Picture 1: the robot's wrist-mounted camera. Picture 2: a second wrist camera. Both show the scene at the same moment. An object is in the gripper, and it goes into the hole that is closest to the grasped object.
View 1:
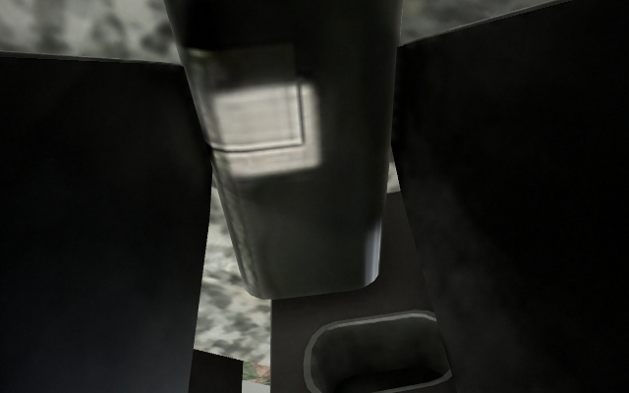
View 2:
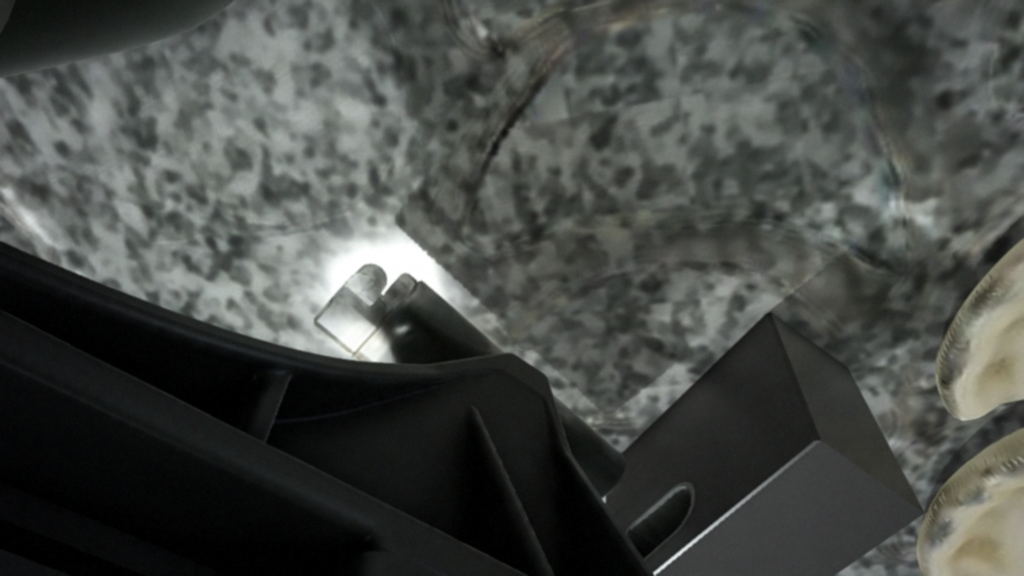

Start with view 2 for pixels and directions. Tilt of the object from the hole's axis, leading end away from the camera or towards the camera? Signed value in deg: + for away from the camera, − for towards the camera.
5

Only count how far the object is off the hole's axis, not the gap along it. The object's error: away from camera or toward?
Away from the camera.

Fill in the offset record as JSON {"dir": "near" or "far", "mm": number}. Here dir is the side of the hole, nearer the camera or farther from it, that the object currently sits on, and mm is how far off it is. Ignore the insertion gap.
{"dir": "far", "mm": 15}

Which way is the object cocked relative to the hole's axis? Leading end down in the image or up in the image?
down

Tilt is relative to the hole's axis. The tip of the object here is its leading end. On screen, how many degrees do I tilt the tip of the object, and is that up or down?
6°, up
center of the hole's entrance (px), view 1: [381, 352]
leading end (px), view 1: [311, 270]
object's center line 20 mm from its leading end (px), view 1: [303, 187]
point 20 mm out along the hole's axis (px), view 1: [367, 285]
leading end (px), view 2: [594, 491]
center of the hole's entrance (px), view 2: [654, 527]
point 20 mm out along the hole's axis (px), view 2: [583, 480]
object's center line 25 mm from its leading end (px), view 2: [520, 429]
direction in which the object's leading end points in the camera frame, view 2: [0.74, 0.65, 0.19]
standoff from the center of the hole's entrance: 11 mm
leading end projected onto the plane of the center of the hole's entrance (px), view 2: [628, 513]
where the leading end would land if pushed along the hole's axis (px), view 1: [322, 303]
